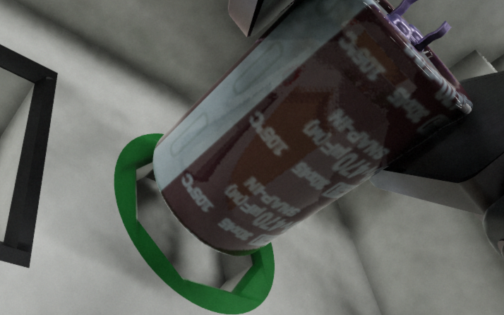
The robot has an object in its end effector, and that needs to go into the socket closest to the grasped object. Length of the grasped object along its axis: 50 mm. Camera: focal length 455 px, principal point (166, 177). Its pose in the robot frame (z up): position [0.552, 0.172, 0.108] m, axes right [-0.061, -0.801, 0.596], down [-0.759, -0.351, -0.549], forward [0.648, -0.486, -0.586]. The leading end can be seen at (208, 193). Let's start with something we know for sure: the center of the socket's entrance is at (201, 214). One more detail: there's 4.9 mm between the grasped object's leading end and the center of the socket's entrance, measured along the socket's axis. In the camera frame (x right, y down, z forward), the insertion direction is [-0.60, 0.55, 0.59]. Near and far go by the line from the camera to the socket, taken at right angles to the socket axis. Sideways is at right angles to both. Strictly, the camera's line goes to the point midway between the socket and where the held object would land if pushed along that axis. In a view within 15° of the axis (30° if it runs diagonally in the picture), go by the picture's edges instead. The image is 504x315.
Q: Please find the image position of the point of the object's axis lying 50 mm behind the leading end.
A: (431, 11)
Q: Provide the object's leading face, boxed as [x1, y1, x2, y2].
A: [149, 135, 260, 259]
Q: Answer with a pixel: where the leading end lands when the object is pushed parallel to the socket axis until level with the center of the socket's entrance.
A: (193, 205)
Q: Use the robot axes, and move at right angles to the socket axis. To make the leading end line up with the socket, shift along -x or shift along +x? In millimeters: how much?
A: -x, 1.7 mm
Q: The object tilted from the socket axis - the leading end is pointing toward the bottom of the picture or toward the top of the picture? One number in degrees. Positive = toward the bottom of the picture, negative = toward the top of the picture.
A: 0.0
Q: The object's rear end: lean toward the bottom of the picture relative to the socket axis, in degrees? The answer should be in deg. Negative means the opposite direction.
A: 0.0
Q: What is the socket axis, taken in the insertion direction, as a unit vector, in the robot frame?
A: [0.00, 0.00, -1.00]
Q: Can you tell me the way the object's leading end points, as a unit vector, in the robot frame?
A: [-0.01, 0.01, -1.00]
